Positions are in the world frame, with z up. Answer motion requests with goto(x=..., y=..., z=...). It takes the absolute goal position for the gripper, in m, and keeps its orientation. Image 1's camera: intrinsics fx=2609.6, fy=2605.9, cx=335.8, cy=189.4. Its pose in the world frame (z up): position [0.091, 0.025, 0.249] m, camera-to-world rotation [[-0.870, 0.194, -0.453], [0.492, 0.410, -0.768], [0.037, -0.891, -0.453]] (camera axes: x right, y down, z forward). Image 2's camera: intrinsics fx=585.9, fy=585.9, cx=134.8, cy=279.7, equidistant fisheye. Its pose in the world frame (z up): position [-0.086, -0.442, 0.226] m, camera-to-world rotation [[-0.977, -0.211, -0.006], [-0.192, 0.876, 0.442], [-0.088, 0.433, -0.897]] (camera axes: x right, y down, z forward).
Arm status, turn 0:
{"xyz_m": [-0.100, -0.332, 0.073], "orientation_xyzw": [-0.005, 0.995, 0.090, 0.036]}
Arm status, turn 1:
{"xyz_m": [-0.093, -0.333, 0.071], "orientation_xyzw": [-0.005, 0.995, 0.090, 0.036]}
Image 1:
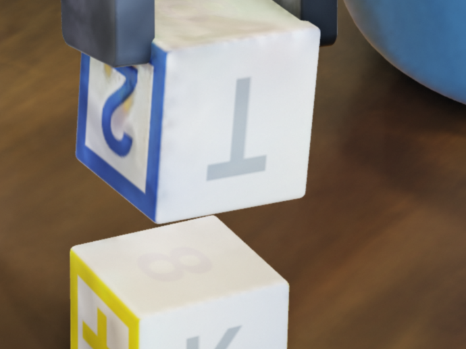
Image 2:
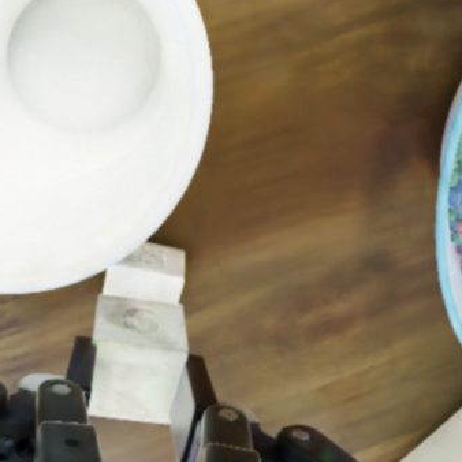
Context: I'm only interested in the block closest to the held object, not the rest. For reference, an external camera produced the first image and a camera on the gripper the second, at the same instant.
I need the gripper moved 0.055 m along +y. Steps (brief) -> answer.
Now at [-0.093, -0.333, 0.071]
Move by [0.000, 0.055, 0.000]
x: -0.093 + 0.000 = -0.093
y: -0.333 + 0.055 = -0.278
z: 0.071 + 0.000 = 0.071
Answer: goto(x=-0.093, y=-0.278, z=0.071)
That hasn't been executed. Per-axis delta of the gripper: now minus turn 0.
[0.007, -0.001, -0.002]
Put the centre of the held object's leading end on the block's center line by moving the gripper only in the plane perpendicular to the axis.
goto(x=-0.092, y=-0.336, z=0.071)
